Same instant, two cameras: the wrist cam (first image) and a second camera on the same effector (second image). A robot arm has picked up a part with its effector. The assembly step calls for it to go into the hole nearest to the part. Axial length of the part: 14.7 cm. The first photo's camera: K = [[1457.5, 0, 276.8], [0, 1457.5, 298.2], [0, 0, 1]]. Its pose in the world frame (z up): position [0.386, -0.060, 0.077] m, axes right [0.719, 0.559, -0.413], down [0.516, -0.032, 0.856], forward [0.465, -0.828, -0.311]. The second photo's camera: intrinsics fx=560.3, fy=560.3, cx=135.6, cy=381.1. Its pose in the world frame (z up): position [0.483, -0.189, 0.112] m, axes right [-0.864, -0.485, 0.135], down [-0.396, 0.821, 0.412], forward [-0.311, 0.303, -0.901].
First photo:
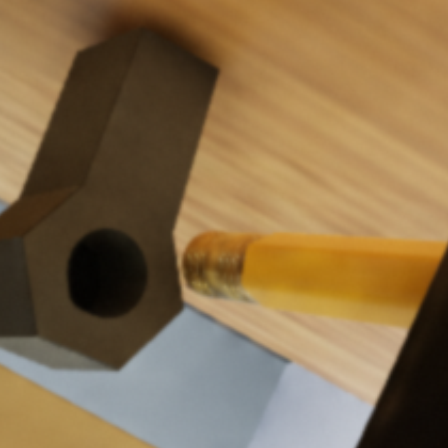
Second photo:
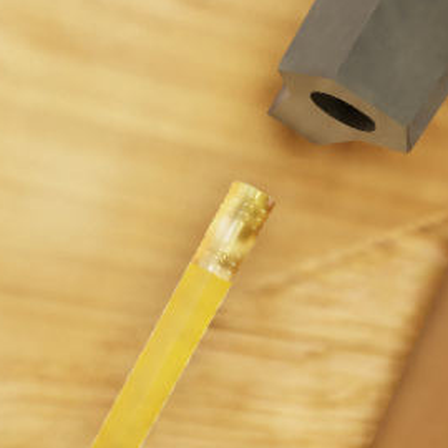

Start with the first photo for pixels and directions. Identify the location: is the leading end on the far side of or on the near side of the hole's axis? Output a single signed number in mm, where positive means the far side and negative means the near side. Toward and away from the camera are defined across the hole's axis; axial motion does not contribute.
+5

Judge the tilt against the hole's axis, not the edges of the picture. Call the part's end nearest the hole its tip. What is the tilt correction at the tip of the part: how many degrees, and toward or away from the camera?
4° toward the camera

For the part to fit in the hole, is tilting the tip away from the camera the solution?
No

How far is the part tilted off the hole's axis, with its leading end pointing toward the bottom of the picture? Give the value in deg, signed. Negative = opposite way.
-5

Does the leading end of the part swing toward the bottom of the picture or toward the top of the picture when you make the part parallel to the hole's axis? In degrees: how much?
5° down
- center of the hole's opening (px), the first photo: (106, 274)
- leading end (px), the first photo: (209, 265)
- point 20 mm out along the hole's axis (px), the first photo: (195, 265)
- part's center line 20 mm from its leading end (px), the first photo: (306, 274)
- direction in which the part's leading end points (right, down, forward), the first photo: [-0.51, -0.07, 0.86]
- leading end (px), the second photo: (255, 193)
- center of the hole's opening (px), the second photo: (343, 112)
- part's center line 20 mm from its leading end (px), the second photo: (191, 311)
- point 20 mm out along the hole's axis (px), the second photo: (264, 240)
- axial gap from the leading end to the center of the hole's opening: 15 mm
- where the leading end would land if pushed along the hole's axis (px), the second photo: (312, 97)
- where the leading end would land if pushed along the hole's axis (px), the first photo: (144, 271)

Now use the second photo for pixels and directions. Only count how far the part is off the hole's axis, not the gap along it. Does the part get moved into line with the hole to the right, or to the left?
right

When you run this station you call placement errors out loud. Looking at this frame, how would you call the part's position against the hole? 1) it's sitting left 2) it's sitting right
1

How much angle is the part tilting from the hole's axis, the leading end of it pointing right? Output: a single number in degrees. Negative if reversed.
-2

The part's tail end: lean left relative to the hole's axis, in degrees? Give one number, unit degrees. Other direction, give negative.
-2
